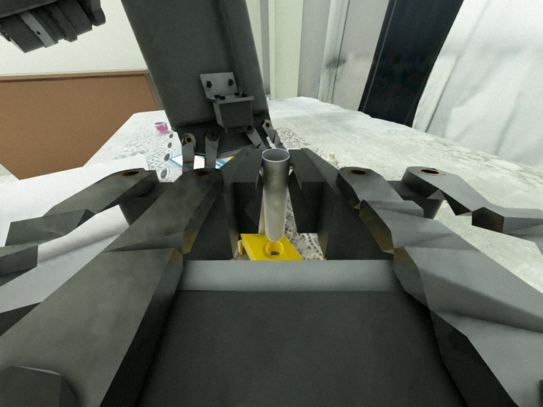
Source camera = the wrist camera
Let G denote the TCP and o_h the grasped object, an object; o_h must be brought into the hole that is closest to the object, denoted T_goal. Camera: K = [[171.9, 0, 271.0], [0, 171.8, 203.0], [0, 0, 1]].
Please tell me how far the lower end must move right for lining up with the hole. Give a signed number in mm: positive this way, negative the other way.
-0.6

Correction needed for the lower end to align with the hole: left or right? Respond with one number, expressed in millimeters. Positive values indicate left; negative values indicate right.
0.6

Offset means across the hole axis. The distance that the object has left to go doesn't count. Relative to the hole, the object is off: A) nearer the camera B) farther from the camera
A

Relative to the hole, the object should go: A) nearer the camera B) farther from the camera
B
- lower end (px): x=274, y=236
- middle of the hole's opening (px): x=274, y=247
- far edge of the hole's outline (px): x=274, y=240
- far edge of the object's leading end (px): x=274, y=230
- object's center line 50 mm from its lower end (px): x=275, y=190
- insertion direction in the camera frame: [0.02, 0.76, 0.65]
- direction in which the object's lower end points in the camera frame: [0.00, 0.74, 0.67]
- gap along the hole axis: 19.7 mm
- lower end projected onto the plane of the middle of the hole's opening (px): x=275, y=249
